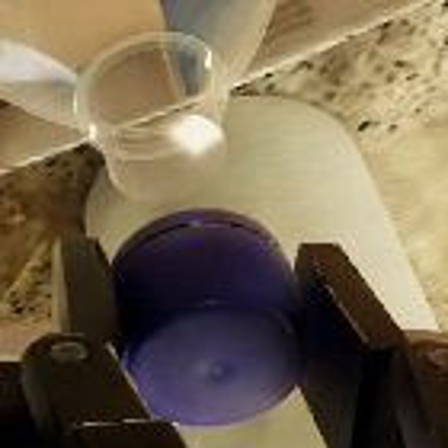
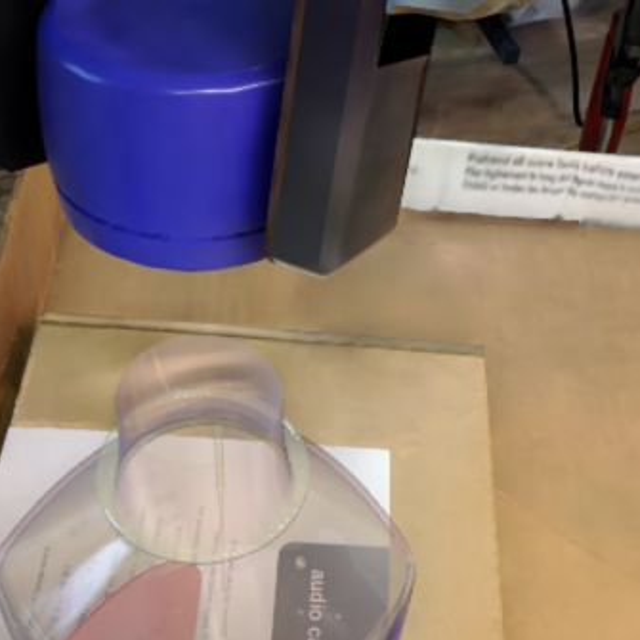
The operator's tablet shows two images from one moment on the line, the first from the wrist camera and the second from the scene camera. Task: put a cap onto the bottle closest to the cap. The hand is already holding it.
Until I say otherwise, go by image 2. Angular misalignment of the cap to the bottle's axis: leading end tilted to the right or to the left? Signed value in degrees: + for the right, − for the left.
0
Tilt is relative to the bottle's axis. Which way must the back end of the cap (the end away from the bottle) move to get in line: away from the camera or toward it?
Toward it
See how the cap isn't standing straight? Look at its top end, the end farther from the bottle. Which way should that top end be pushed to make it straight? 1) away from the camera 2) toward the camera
2
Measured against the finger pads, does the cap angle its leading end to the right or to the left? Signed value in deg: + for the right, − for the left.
-1
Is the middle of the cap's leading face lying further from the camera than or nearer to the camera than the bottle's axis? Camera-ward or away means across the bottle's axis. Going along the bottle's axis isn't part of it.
Further
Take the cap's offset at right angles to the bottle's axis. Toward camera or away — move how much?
3 mm toward the camera.
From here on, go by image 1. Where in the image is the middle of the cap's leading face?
[195, 275]
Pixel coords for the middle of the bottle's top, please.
[167, 160]
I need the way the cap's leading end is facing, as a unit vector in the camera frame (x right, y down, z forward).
[0.01, -0.65, 0.76]
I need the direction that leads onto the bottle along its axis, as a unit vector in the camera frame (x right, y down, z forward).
[-0.06, -0.73, 0.68]
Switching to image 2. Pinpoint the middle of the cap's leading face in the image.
[194, 196]
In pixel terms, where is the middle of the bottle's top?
[200, 395]
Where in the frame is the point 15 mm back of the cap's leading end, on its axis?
[188, 76]
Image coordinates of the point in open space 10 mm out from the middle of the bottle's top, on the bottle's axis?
[197, 348]
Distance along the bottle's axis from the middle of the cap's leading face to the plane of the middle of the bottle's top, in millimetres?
33 mm
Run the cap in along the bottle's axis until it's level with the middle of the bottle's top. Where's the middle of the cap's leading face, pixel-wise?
[203, 375]
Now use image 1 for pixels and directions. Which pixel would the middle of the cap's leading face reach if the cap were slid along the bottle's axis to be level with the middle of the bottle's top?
[161, 147]
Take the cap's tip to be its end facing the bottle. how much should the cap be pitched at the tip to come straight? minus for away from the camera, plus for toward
+8°
